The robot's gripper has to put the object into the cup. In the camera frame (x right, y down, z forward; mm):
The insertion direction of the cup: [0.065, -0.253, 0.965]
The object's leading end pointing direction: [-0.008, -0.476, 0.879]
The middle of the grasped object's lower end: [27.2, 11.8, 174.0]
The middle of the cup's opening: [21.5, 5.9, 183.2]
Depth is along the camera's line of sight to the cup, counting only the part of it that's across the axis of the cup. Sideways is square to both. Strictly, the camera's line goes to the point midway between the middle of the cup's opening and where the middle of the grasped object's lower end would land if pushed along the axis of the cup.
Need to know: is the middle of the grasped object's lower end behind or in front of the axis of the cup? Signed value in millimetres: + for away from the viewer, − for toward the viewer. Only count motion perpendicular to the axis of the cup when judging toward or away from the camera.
4.8
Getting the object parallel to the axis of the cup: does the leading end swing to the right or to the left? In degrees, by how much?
Right, 1 degree
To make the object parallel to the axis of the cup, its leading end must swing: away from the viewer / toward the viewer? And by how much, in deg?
Away, 14 degrees
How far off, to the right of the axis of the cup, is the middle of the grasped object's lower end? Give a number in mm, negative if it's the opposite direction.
5.4
